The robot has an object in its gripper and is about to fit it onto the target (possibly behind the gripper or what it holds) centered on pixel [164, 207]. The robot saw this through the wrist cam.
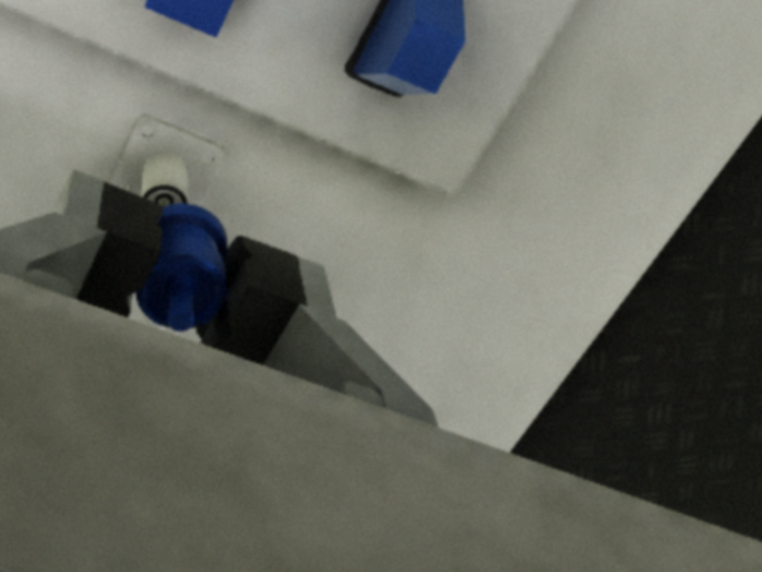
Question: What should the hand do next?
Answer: Swing the object's rear end 2.3° toward the viewer, pivoting on its leading end. Move the object 3.0 mm to the left and 2.2 mm away from the viewer. Then guide it straight on.
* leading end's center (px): [181, 241]
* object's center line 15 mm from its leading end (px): [181, 294]
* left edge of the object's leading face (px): [136, 240]
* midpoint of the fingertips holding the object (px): [179, 249]
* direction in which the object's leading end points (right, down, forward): [-0.04, -0.51, 0.86]
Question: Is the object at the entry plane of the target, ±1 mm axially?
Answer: no
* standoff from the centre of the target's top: 16.4 mm
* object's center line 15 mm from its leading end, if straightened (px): [182, 290]
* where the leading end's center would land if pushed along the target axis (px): [181, 196]
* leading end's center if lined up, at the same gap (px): [162, 253]
